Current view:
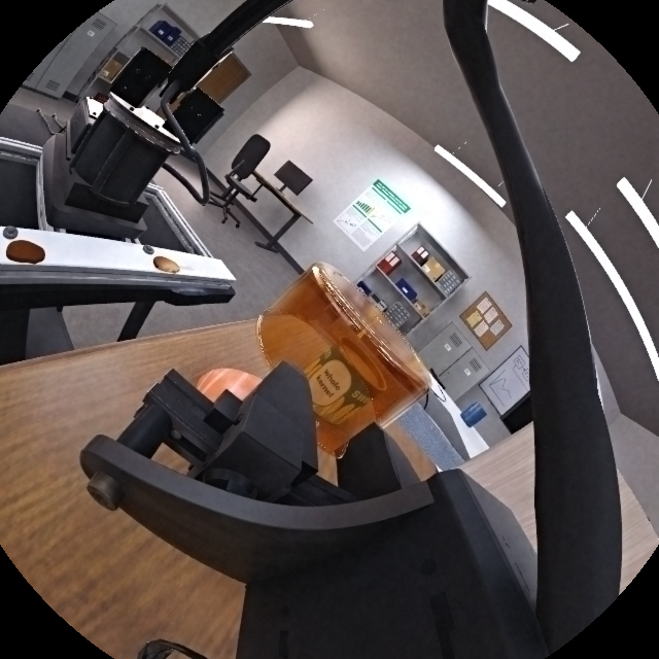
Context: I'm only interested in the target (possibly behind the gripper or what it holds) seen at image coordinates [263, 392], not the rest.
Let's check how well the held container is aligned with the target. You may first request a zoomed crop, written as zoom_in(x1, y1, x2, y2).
zoom_in(220, 230, 460, 470)
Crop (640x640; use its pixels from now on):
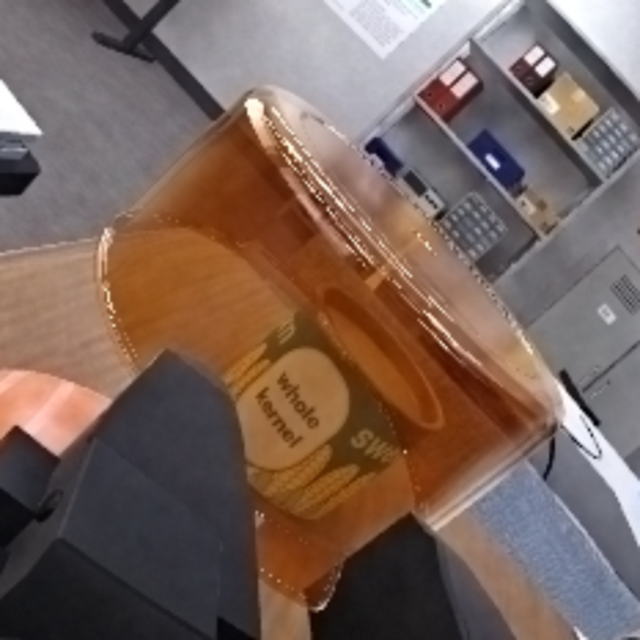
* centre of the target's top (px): (115,435)
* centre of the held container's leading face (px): (274,376)
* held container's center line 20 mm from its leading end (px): (350,308)
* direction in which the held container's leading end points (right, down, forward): [-0.70, 0.66, 0.28]
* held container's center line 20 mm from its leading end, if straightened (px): (351,308)
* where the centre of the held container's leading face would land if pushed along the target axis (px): (157,475)
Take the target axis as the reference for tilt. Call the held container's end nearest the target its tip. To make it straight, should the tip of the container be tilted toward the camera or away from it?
The tip should be tilted 2° toward the camera.
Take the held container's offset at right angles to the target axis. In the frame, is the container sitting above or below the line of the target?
Below
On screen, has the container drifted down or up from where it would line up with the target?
Down
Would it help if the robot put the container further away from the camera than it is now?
No
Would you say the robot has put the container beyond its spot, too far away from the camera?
Yes
